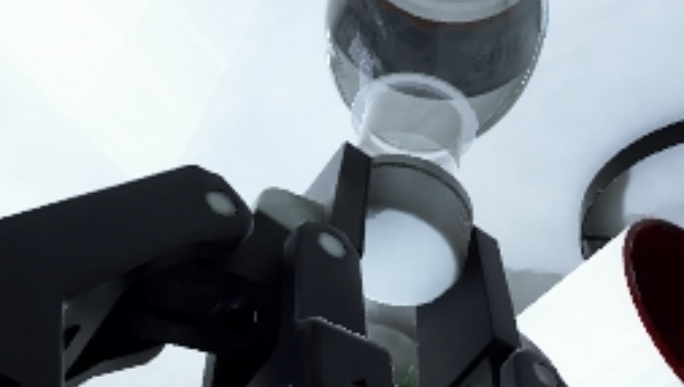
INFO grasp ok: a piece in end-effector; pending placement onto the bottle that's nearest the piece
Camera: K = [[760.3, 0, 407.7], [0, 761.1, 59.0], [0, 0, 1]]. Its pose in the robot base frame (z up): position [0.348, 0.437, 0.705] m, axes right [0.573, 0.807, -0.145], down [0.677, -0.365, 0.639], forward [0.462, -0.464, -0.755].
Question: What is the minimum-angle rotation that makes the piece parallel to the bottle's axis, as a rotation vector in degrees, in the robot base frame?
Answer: [2, 8, 0]

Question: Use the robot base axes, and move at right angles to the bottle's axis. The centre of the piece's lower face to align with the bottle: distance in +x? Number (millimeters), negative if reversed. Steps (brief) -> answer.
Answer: Move right ≈ -1.6 mm, along [0.68, 0.73, 0.00]
Move away from the camera ≈ 4.1 mm, along [0.73, -0.68, 0.00]
x: -1.6 × 0.68 + 4.1 × 0.73 = 1.9 mm
=> 1.9

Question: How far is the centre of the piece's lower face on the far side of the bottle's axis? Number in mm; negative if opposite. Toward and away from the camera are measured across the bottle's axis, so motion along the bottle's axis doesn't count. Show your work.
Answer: Leading end at (404, 208), bottle at (413, 125)
Gap along the axis ≈ 29.1 mm
Pushed straight on, it lands at (421, 115)
Its miss has a component of 11.5 px toward the camera
Scale that way ≈ 2.84 px/mm
Offset = 11.5 / 2.84 = 4.0 mm
=> -4.0

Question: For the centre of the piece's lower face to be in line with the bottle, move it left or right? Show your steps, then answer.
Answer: Leading end at (404, 208), bottle at (413, 125)
Gap along the axis ≈ 29.1 mm
Pushed straight on, it lands at (421, 115)
Its miss has a component of 6.5 px right
Scale that way ≈ 4.03 px/mm
Offset = 6.5 / 4.03 = 1.6 mm
=> Left

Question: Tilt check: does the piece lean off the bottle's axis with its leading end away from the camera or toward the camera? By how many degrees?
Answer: Away, 7 degrees

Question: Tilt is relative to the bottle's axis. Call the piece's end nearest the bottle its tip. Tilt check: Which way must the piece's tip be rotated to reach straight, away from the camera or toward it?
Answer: The tip must be rotated 7° toward the camera.
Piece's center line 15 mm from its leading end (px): (389, 259)
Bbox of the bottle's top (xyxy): [350, 77, 477, 168]
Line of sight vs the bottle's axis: 46 degrees
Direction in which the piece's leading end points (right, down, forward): [0.19, -0.52, 0.83]
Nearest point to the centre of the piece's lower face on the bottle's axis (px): (394, 217)
